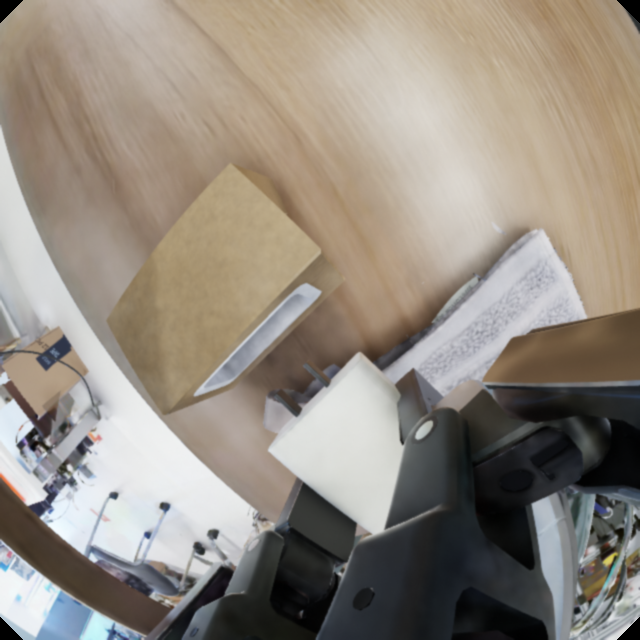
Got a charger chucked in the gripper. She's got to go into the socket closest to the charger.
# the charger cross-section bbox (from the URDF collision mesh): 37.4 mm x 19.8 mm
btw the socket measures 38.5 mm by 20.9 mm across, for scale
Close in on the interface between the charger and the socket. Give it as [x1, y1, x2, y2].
[170, 220, 490, 540]
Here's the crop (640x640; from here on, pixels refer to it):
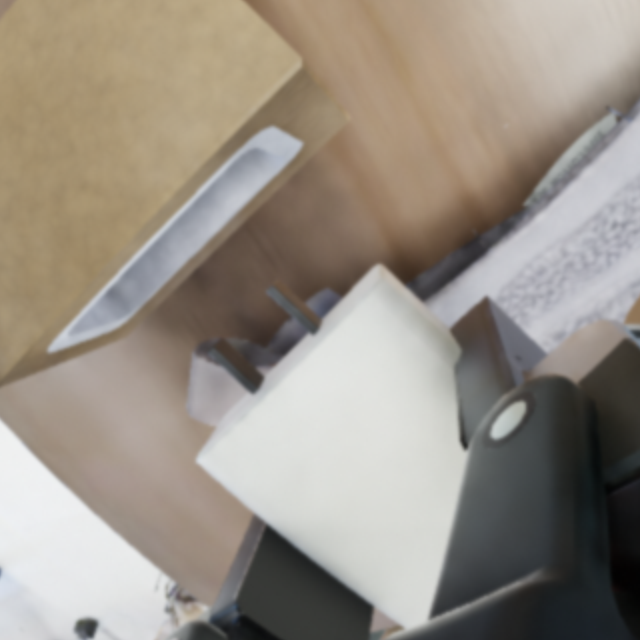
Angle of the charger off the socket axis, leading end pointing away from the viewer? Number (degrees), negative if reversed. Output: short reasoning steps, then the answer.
If it were straight, the charger would be seen about 86° from end-on
It's seen about 90° from end-on
Its rear end leans 90 - 86 = 4° away from the viewer, so its leading end points toward the viewer
Final answer: -4
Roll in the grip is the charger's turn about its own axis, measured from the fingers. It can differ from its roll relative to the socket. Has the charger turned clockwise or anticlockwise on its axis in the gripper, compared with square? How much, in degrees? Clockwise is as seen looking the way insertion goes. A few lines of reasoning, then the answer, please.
Across its leading end, its midline runs from (212, 347) to (275, 281)
Square in the fingers, that would run from (214, 345) to (274, 283)
So it's rolled about 9° clockwise
Final answer: Clockwise, 9°
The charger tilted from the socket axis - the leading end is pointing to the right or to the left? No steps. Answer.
Left
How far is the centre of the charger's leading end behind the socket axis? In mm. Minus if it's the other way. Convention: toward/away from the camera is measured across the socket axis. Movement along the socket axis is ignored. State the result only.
1.7
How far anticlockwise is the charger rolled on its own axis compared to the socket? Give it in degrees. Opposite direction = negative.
-2
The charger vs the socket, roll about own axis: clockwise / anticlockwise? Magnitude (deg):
Clockwise, 2°
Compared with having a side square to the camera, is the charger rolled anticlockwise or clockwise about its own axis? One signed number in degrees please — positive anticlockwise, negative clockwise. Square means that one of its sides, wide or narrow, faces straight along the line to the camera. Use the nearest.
17
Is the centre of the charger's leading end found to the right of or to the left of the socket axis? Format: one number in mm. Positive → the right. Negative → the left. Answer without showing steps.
0.7
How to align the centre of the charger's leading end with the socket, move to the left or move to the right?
Left
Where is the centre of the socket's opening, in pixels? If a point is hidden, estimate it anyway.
(177, 245)
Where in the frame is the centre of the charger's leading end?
(243, 315)
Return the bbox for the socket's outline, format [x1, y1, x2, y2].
[59, 145, 288, 340]
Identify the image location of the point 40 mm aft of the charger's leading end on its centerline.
(436, 490)
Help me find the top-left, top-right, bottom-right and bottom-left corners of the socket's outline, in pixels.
(249, 145), (288, 159), (128, 316), (59, 340)
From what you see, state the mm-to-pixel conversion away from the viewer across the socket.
1.6
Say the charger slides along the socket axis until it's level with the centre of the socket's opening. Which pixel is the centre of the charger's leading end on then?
(182, 245)
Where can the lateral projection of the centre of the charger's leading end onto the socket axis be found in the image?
(239, 317)
